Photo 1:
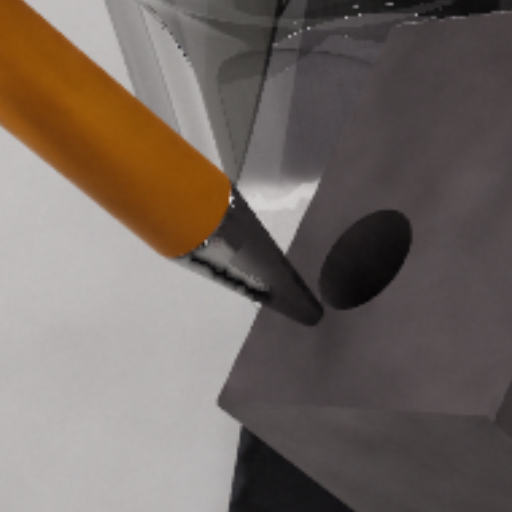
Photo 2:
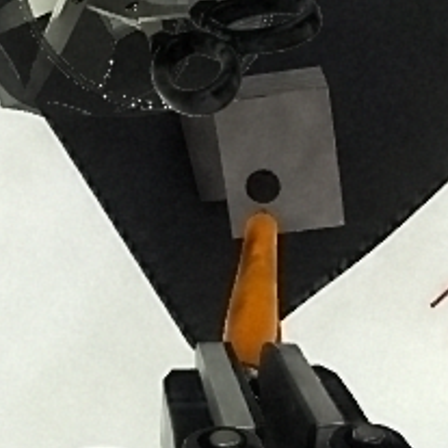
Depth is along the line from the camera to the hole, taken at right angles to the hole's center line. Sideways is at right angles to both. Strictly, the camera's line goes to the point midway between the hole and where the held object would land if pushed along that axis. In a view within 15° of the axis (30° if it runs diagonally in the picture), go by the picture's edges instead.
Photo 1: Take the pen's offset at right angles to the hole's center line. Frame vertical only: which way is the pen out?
Toward the bottom
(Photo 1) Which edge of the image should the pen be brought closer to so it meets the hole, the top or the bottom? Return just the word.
top
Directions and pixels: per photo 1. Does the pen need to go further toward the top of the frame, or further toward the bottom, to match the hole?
Further toward the top
